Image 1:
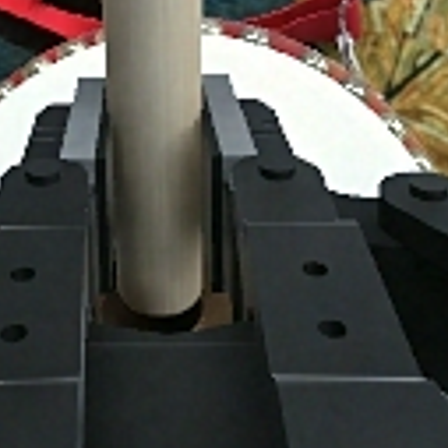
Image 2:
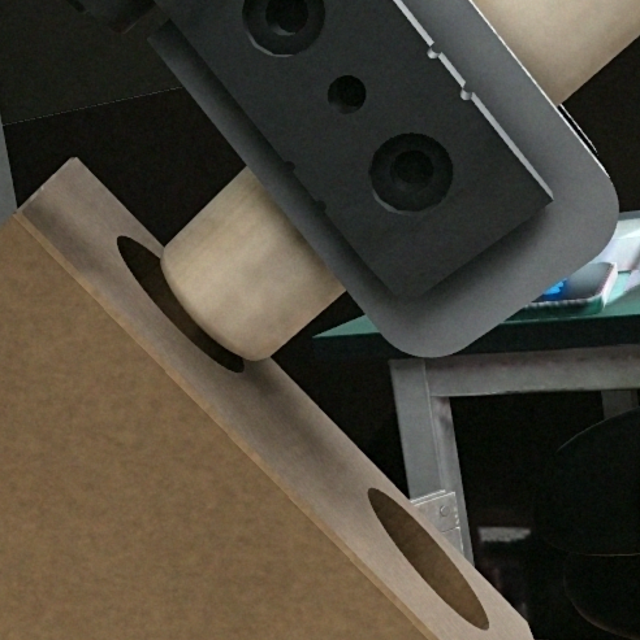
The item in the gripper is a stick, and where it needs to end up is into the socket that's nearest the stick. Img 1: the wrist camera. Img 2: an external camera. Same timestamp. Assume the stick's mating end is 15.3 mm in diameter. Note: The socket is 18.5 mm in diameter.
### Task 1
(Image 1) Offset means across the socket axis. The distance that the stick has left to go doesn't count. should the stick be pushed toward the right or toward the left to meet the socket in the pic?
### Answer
toward the left
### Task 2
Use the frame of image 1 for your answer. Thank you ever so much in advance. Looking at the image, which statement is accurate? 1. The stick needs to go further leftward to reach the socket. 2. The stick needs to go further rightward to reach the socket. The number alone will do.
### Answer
1
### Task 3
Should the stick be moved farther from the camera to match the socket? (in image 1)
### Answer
No
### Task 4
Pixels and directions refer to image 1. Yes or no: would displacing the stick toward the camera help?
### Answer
Yes
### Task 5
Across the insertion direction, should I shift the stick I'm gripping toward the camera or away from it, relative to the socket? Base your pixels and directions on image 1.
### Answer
I should shift it toward the camera.
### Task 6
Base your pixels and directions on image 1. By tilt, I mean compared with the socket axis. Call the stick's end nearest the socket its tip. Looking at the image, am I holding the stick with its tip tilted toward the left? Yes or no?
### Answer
Yes
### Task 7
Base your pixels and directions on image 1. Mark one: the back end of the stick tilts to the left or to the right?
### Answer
right
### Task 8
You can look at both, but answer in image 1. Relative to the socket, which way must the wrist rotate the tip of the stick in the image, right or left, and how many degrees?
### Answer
Right, 6 degrees
